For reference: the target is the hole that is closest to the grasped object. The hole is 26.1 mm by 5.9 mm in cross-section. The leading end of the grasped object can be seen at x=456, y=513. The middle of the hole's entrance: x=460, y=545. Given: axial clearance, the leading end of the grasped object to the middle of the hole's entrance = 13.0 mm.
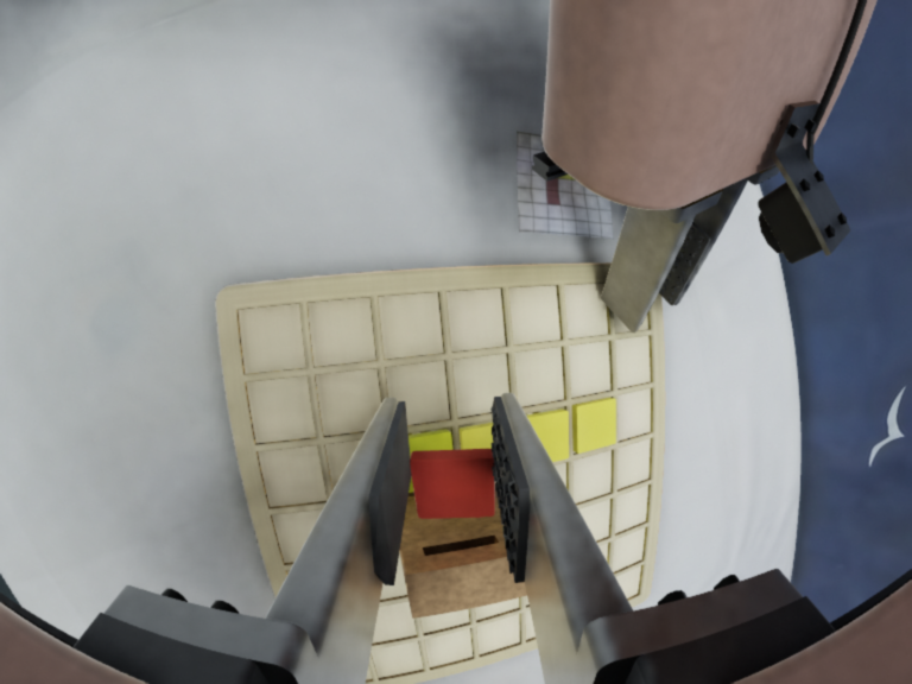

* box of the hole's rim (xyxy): [422, 534, 499, 555]
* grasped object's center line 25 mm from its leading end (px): x=451, y=455
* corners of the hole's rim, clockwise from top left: x=422, y=547, x=494, y=534, x=499, y=542, x=424, y=555
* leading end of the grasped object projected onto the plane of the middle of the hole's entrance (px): x=459, y=545
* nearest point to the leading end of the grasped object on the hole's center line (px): x=457, y=513

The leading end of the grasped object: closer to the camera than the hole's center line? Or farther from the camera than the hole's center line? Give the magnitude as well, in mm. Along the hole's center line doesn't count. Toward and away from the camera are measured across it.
0 mm

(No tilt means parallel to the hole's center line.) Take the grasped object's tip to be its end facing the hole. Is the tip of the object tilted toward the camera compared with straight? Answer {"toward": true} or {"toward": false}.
{"toward": false}

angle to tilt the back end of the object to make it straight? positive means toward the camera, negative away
-19°

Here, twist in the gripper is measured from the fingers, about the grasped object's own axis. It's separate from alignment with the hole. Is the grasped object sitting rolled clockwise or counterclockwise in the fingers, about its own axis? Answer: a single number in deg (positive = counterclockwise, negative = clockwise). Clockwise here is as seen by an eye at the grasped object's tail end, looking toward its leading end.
-2

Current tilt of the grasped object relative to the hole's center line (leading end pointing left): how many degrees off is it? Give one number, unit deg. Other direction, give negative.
0

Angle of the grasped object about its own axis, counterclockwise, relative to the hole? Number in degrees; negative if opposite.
-14
